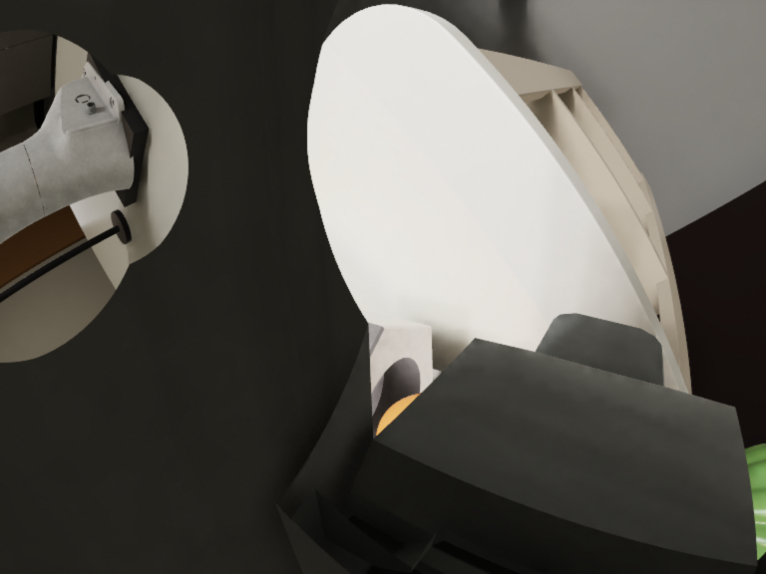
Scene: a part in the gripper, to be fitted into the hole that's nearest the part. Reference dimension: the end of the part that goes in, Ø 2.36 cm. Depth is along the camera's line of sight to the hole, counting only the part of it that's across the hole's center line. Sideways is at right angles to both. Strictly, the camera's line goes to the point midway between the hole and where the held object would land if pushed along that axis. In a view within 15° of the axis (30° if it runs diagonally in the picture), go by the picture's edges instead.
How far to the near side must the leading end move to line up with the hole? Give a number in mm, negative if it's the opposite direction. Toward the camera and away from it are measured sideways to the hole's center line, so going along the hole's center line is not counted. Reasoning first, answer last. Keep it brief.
Leading end at (383,424), hole at (393,412)
Gap along the axis ≈ 4.7 mm
Pushed straight in, it lands at (365,417)
Its miss has a component of 23.6 px to the near side
Scale that way ≈ 1.84 px/mm
Offset = 23.6 / 1.84 = 12.8 mm
Final answer: -12.8
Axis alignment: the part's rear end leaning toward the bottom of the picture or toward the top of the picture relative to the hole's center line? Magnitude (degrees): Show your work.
Leading end at (383,424)
10 mm back along its center line: (424,439)
If it were straight, that would be at (424,440)
The difference has a component of 0.2 px toward the top of the picture
At about 4.77 px/mm, that's 0.2 / 4.77 = 0.0 mm
Its rear end leans asin(0.0 / 10) = 0° that way
Final answer: 0 degrees
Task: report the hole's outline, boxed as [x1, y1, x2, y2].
[359, 357, 420, 464]
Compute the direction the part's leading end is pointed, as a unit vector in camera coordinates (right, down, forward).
[-0.85, -0.17, 0.51]
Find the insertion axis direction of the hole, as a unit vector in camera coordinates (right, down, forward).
[-0.84, -0.17, 0.52]
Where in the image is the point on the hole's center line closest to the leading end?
(409,418)
